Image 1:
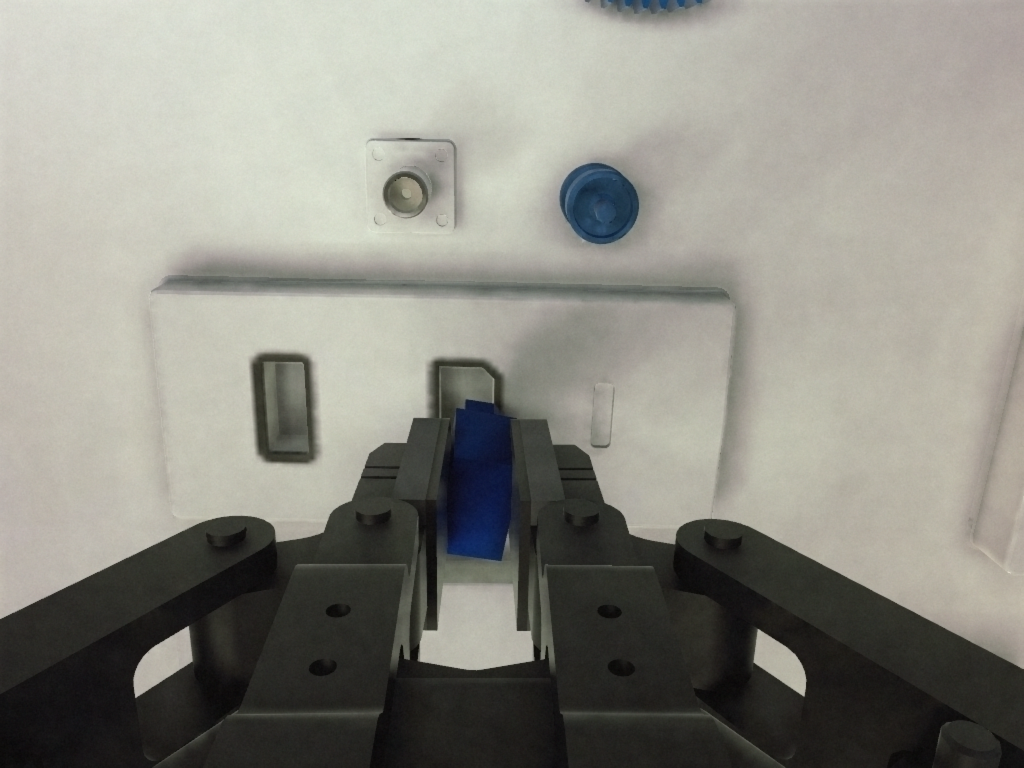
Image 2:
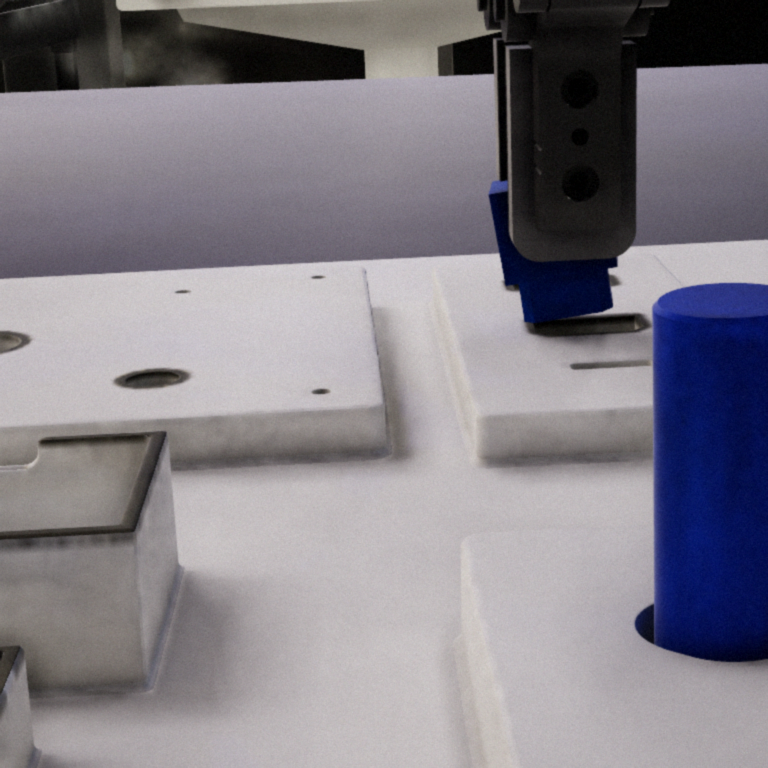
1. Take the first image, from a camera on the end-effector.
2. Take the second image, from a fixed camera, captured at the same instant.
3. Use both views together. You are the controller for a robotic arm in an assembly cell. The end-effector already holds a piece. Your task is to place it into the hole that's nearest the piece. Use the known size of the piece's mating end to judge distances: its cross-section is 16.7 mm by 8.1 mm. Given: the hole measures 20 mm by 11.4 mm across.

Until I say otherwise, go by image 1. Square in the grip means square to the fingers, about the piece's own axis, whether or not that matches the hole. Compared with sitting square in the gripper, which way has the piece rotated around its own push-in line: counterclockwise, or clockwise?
It has rotated clockwise, by 9.4 degrees.
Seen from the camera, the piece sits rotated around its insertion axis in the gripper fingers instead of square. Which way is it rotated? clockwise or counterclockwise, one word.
clockwise
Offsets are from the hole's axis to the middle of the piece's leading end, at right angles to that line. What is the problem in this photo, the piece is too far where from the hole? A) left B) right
B
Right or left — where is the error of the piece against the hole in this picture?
Right
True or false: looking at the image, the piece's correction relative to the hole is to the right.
False
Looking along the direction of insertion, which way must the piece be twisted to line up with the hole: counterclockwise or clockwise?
counterclockwise
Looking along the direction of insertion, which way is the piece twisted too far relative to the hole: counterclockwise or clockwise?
clockwise
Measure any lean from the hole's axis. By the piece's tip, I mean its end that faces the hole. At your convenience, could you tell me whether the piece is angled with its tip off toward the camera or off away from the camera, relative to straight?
Toward
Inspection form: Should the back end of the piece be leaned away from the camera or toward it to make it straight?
The back end should be leaned 8.7° toward the camera.
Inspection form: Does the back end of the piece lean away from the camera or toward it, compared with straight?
The back end leans 8.7° away from the camera.
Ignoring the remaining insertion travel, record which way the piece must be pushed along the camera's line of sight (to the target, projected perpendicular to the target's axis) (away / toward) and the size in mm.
Toward, 3.9 mm
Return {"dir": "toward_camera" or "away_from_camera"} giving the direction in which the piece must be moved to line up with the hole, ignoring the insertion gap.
{"dir": "toward_camera"}
